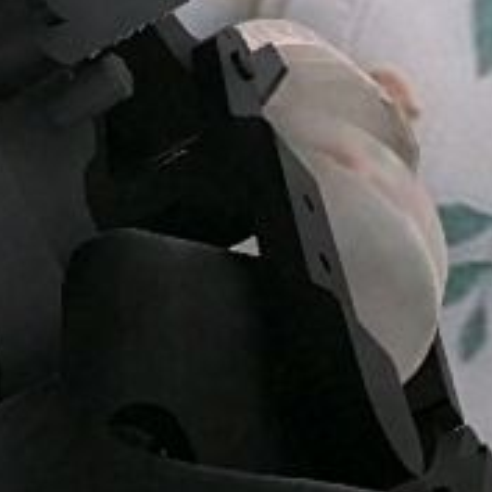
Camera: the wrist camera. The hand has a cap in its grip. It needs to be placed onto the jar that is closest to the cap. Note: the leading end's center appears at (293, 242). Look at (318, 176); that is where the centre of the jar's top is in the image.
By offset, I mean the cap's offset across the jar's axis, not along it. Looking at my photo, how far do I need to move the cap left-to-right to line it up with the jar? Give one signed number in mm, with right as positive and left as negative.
+15.6 mm
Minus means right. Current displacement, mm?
15.6 mm
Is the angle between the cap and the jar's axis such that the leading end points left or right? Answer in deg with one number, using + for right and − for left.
32
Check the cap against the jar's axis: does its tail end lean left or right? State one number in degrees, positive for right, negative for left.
-32
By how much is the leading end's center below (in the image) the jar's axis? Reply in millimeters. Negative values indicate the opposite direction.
-2.9
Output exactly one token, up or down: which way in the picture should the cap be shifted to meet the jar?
down
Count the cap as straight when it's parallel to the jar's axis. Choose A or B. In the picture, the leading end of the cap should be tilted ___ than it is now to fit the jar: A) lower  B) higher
A
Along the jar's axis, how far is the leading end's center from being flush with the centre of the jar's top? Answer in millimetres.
31.5 mm
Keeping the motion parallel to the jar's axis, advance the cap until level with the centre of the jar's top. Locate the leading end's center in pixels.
(250, 172)
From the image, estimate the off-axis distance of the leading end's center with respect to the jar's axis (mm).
15.9 mm
